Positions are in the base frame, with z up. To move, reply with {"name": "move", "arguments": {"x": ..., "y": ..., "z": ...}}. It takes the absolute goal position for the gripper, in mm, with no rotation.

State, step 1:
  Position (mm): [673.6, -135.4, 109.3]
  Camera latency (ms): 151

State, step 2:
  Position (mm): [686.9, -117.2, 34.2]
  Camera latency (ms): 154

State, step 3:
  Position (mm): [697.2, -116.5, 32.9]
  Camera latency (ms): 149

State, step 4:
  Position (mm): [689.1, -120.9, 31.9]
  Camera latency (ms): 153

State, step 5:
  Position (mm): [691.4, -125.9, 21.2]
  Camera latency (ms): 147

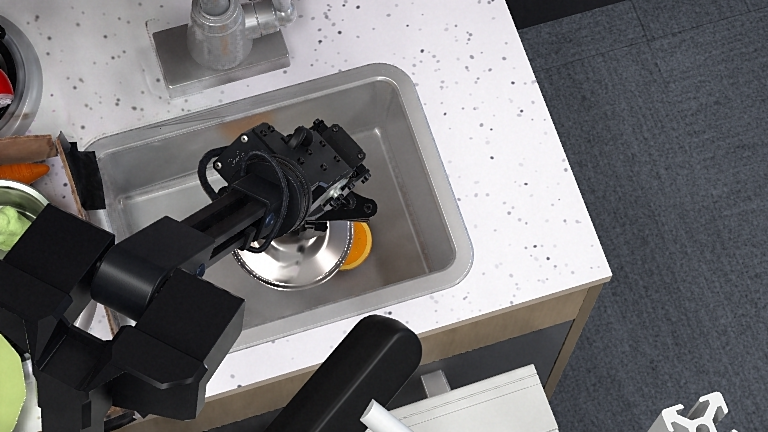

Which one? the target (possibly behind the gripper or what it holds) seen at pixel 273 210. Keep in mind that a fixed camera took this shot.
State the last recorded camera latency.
147 ms
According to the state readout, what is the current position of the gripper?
[691.4, -125.9, 21.2]
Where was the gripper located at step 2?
[686.9, -117.2, 34.2]
